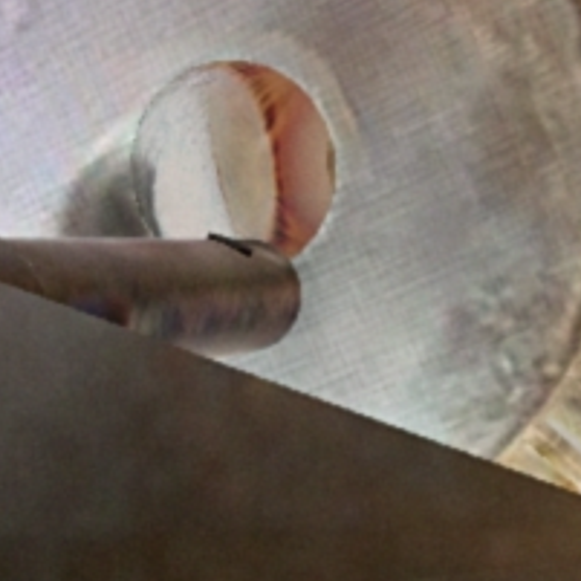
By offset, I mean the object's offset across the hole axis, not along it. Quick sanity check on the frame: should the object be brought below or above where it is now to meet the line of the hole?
Above
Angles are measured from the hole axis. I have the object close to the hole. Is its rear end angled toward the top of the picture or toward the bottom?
Top
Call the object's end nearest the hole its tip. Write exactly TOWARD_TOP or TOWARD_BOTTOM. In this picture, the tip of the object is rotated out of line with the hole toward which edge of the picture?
TOWARD_BOTTOM
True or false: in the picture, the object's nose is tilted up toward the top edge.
False
